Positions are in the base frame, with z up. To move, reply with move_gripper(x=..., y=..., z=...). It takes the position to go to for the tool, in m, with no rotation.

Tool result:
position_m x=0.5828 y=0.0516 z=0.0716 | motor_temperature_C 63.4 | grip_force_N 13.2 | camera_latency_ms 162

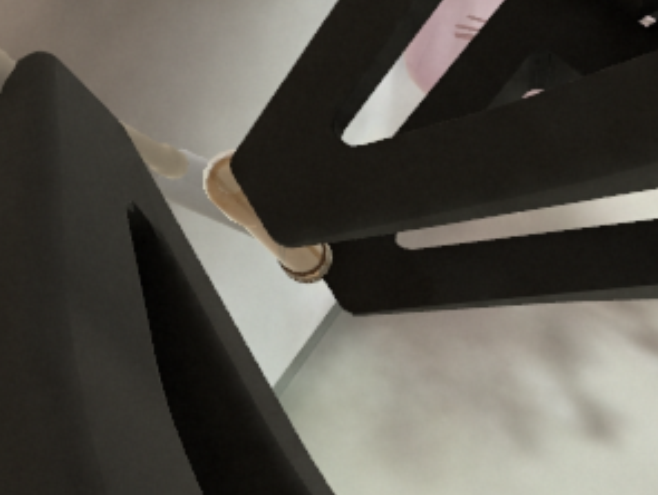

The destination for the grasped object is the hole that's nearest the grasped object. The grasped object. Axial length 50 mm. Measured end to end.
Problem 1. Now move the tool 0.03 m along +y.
move_gripper(x=0.5828, y=0.0816, z=0.0716)
